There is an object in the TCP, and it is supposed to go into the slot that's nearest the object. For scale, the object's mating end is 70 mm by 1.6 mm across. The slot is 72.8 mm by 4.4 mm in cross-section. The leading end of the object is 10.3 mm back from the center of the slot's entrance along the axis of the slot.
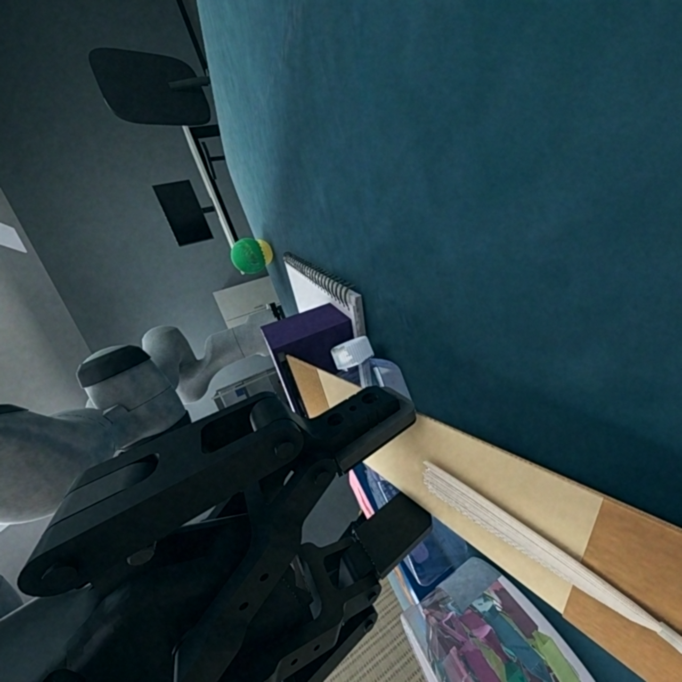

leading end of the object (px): [300, 391]
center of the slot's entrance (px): [295, 393]
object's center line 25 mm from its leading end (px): [317, 402]
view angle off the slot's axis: 42°
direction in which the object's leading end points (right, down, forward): [-0.64, -0.18, 0.75]
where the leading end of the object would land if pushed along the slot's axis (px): [296, 383]

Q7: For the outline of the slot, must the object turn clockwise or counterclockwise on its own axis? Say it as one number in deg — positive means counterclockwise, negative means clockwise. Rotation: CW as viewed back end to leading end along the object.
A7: 1

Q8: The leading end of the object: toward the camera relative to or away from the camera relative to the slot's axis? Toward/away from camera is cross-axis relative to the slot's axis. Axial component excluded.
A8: toward

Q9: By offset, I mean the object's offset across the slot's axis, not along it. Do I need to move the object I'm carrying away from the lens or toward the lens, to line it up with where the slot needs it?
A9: I need to move it away from the lens.

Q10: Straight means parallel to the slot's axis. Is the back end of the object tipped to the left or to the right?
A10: right

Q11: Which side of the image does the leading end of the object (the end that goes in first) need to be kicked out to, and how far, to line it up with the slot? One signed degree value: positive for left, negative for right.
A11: -17°

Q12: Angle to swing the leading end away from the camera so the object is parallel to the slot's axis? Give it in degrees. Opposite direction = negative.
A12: -8

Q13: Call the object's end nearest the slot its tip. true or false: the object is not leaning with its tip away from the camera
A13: false
